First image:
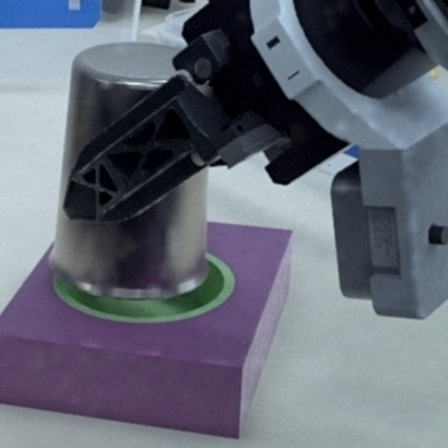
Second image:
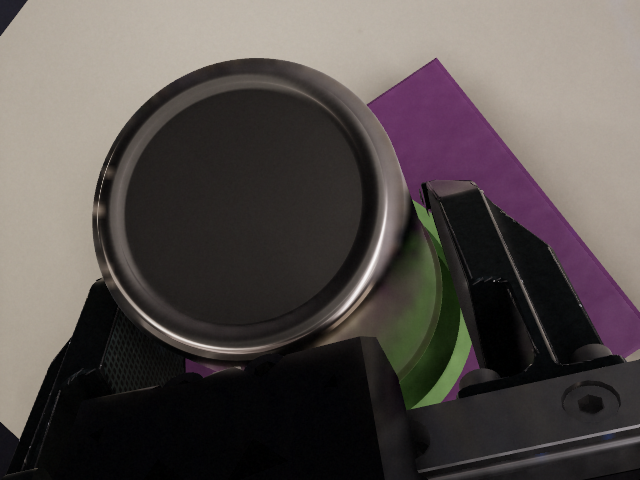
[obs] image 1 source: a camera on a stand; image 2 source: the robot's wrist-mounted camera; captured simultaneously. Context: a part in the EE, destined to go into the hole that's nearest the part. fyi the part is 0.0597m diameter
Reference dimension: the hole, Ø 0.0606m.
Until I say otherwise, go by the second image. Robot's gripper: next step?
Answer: Tilt the part's tail end 3° left, pivoting on its leading end. Move the part 3.5 mm right and 4.3 mm toward the bottom of the picture. Then push it straight in.
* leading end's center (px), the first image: [128, 264]
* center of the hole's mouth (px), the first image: [143, 279]
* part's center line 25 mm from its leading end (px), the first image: [132, 202]
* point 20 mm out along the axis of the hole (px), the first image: [143, 230]
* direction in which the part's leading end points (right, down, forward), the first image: [-0.04, 0.88, 0.47]
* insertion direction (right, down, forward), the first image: [0.02, 0.88, 0.47]
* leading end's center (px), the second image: [320, 288]
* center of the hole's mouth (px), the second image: [338, 309]
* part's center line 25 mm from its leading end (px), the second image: [302, 269]
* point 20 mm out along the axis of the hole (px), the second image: [322, 294]
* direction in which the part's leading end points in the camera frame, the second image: [0.16, 0.23, 0.96]
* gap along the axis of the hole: 5.9 mm
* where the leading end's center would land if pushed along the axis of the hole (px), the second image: [325, 292]
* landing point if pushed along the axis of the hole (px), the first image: [128, 278]
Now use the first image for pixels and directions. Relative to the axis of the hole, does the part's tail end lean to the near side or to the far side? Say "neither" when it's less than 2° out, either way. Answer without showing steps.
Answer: neither
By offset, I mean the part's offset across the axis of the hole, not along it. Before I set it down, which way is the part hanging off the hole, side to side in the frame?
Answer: Left
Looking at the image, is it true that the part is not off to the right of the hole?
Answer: Yes
